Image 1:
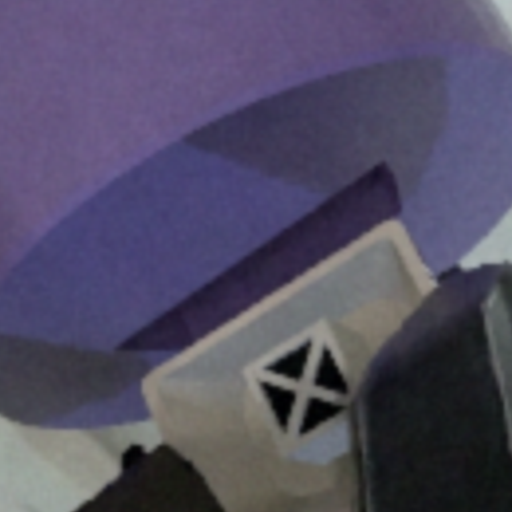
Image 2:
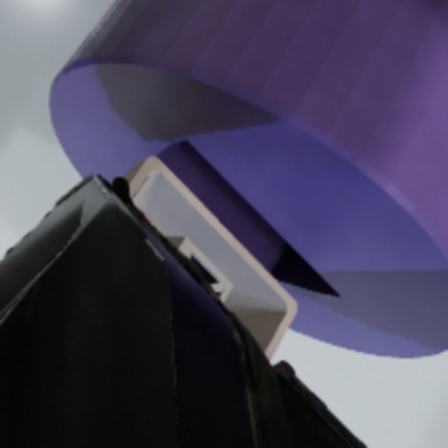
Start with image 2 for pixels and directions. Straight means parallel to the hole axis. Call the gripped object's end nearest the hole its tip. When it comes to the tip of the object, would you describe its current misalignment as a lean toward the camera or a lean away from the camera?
Away
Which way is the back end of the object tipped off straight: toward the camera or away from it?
The back end is tipped toward the camera.
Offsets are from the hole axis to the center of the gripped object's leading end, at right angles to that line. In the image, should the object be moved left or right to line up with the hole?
Right
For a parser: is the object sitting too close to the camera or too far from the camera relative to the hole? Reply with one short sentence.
It is too far from the camera.
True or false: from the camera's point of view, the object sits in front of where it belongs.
False
